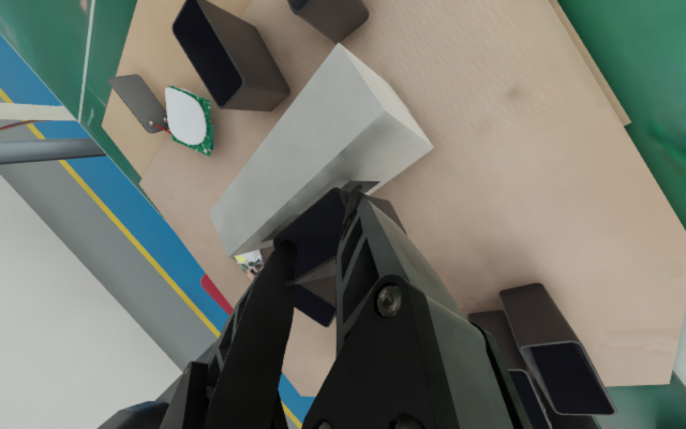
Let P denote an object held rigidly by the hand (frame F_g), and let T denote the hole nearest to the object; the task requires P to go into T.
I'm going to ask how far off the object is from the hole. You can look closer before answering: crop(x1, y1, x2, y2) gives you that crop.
crop(190, 100, 440, 350)
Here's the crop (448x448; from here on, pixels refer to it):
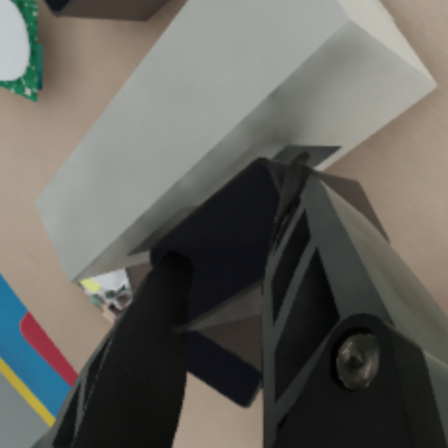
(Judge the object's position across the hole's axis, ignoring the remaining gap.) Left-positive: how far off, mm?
-2.3 mm
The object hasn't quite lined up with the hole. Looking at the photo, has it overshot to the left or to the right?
It has overshot to the right.
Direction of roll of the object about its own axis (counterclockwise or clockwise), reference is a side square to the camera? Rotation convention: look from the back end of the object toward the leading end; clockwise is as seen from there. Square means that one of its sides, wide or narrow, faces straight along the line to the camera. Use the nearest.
Counterclockwise
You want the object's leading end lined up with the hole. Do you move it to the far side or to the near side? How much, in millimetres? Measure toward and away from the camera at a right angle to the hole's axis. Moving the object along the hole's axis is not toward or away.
Hard to tell from this view: somewhere between 8.0 mm to the near side and 3.0 mm to the far side. A closer look or another angle would help.
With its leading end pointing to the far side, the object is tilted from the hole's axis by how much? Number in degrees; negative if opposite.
9
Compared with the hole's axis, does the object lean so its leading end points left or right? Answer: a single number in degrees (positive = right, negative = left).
7
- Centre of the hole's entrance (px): [240, 198]
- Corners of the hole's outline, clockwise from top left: [125, 256], [254, 143], [343, 146], [233, 228]
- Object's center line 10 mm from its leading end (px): [266, 237]
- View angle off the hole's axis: 76°
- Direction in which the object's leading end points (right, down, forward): [-0.37, -0.86, 0.35]
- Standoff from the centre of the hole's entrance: 6.0 mm
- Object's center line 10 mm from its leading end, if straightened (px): [270, 236]
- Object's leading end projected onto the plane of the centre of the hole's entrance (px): [246, 195]
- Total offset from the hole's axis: 2.3 mm
